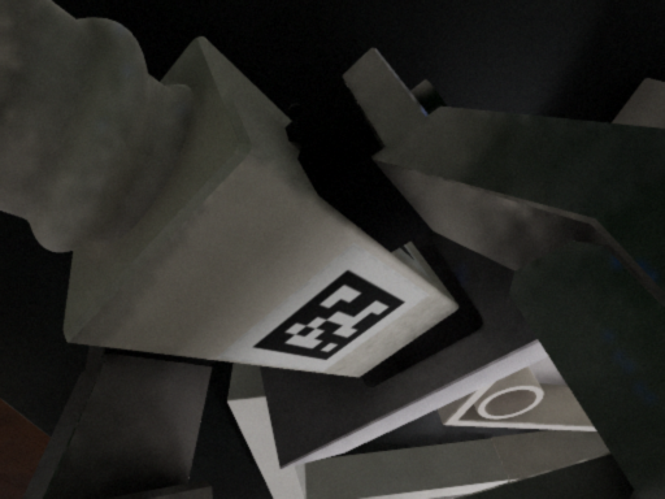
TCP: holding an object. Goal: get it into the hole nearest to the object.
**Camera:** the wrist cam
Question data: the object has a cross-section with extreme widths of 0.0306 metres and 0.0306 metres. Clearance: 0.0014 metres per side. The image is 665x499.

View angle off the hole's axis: 30°
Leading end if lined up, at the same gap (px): (386, 297)
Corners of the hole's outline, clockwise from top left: (326, 281), (416, 215), (487, 325), (367, 390)
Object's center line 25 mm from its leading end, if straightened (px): (316, 270)
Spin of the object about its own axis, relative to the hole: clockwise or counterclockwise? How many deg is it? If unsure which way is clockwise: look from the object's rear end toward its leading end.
5° counterclockwise
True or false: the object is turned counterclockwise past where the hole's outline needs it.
True
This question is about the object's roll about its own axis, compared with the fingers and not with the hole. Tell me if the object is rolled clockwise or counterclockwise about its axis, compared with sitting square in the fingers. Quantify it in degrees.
8° counterclockwise
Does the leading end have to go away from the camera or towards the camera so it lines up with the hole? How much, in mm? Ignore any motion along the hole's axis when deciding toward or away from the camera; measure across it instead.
2.7 mm towards
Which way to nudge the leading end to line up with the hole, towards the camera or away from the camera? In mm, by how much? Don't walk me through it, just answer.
2.7 mm towards
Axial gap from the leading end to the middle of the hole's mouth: 3.1 mm
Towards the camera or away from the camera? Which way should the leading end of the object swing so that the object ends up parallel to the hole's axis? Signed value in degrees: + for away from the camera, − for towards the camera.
-1
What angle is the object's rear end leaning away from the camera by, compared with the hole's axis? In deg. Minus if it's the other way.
-1
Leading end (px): (378, 294)
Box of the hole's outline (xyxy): [326, 215, 487, 390]
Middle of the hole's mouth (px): (392, 299)
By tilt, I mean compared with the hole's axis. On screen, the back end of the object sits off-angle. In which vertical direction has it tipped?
Up
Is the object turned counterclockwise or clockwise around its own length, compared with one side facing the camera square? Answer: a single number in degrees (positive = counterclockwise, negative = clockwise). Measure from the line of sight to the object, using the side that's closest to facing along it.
-29
